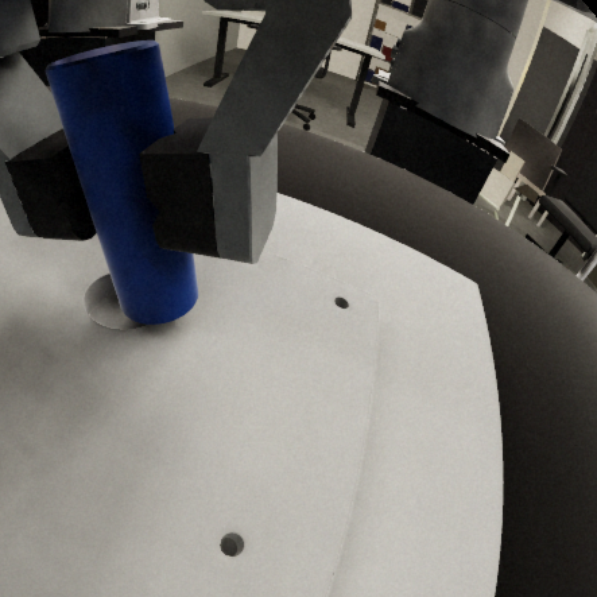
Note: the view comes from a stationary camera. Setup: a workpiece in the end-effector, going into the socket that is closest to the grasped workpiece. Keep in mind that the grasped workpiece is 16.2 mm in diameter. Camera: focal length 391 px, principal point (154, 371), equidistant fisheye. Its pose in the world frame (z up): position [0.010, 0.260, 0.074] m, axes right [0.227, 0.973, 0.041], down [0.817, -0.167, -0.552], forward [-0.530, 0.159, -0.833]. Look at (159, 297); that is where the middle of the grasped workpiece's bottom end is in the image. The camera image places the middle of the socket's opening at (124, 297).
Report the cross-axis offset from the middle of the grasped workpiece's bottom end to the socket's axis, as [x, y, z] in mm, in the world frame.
[-3.3, -6.7, 0.0]
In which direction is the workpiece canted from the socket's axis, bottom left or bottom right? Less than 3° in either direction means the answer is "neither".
Right
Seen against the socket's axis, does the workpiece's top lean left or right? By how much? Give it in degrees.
12.2° left
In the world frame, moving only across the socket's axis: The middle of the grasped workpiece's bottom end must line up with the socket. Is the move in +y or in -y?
-y
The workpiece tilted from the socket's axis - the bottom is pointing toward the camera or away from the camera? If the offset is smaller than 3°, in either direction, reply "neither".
Toward
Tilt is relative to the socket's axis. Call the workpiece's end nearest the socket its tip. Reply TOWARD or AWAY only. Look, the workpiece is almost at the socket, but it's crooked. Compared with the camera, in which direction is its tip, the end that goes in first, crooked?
TOWARD
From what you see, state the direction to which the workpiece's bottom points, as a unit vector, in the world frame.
[0.11, 0.19, -0.98]
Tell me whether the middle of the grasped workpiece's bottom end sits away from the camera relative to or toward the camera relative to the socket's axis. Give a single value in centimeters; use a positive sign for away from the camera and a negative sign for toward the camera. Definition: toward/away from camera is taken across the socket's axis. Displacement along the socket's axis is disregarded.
-0.2
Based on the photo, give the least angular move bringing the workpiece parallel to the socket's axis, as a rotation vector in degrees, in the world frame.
[-11, 6, 0]
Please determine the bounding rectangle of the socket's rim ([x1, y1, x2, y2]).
[84, 271, 165, 328]
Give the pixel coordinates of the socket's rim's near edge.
(122, 329)
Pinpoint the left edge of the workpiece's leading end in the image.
(120, 303)
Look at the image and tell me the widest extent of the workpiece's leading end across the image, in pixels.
79
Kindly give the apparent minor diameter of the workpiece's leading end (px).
52
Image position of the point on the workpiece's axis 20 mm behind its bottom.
(140, 214)
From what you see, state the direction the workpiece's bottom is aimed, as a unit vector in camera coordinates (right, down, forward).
[0.17, 0.60, 0.78]
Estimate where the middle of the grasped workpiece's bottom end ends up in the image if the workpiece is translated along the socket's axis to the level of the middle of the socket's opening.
(158, 304)
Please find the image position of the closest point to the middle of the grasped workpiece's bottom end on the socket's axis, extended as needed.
(124, 291)
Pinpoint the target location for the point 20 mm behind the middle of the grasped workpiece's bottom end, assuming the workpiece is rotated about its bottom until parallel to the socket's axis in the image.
(165, 216)
